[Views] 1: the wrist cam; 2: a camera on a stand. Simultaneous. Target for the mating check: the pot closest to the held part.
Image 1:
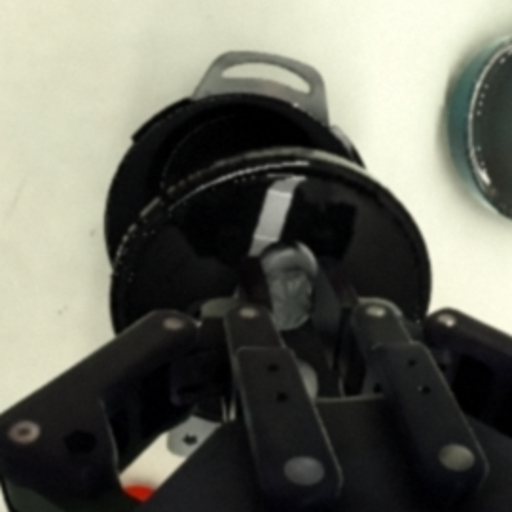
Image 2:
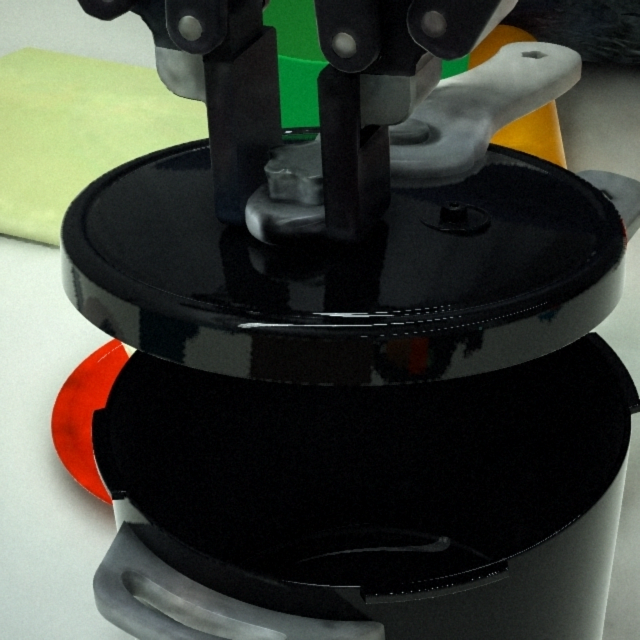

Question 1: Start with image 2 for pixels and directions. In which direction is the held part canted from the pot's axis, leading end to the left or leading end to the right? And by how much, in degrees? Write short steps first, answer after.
Leading end at (342, 265)
10 mm back along its center line: (343, 222)
If it were straight, that would be at (341, 226)
The difference has a component of 1.6 px to the right
At about 4.6 px/mm, that's 1.6 / 4.6 = 0.3 mm
Its tail end leans asin(0.3 / 10) = 2° that way, so its leading end points to the left
So: left, 2°
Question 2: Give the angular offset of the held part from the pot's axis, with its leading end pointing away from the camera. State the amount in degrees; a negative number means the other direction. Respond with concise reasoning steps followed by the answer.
Leading end at (342, 265)
10 mm back along its center line: (343, 222)
If it were straight, that would be at (341, 226)
The difference has a component of 4.3 px further from the camera
At about 2.42 px/mm, that's 4.3 / 2.42 = 1.8 mm
Its tail end leans asin(1.8 / 10) = 10° that way, so its leading end points nearer to the camera
So: -10
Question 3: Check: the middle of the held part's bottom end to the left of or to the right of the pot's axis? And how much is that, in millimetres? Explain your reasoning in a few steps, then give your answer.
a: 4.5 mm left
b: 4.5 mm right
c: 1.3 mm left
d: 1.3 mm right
Leading end at (342, 265), pot at (366, 408)
Gap along the axis ≈ 20.4 mm
Pushed straight on, it lands at (344, 340)
Its miss has a component of 20.4 px to the left
Scale that way ≈ 4.53 px/mm
Offset = 20.4 / 4.53 = 4.5 mm
So: a
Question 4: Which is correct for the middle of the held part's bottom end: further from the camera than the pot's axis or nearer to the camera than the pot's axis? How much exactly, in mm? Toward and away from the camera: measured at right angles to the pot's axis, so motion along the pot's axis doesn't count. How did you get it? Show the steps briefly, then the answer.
Image 2: leading end at (342, 265), pot at (366, 408)
Image 1: leading end at (272, 300), pot at (238, 231)
Let g be the gap along the axis, d the offset away from image 2's camera, and s the offset to the right in image 2
s ≈ -4.5 mm
In image 2 it looks 31.5 mm out along the axis: 0.8 g + 0.6 d = 31.5
In image 1 it looks 27.0 mm out along the axis: 0.26 g + 0.91 d + 0.31 s = 27.0
Solving: g = 20.3 mm, d = 25.4 mm
So: further, 25.4 mm
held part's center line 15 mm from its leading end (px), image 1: (276, 322)
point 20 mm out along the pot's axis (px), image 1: (238, 245)
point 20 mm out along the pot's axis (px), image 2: (365, 331)
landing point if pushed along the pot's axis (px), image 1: (268, 281)
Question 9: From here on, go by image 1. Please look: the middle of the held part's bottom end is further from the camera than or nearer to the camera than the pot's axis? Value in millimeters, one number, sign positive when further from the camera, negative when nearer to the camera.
+23.6
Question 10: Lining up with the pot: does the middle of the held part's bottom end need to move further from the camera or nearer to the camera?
nearer
